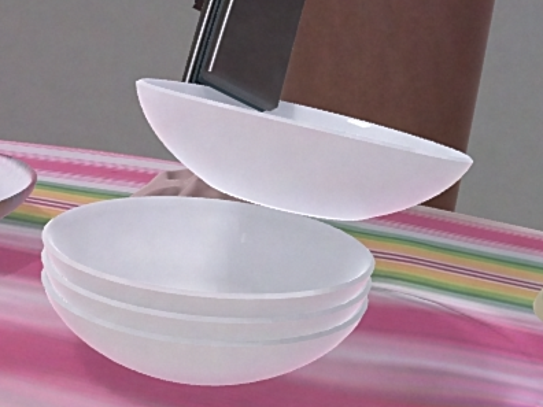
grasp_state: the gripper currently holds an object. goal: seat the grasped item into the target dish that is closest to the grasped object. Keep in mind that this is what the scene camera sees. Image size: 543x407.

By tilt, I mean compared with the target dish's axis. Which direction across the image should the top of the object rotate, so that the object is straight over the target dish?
Left
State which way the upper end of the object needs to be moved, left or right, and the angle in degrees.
Left, 5 degrees
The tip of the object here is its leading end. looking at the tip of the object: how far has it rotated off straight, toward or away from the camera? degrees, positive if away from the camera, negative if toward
-2°
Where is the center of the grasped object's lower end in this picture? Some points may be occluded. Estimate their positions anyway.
(286, 194)
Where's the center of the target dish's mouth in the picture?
(209, 236)
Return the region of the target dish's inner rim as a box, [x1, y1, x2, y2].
[50, 198, 366, 293]
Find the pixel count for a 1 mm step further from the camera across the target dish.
1.2
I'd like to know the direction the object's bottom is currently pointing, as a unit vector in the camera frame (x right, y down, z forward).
[-0.25, 0.91, 0.32]
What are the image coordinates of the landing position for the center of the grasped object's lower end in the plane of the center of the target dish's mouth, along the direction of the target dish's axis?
(280, 242)
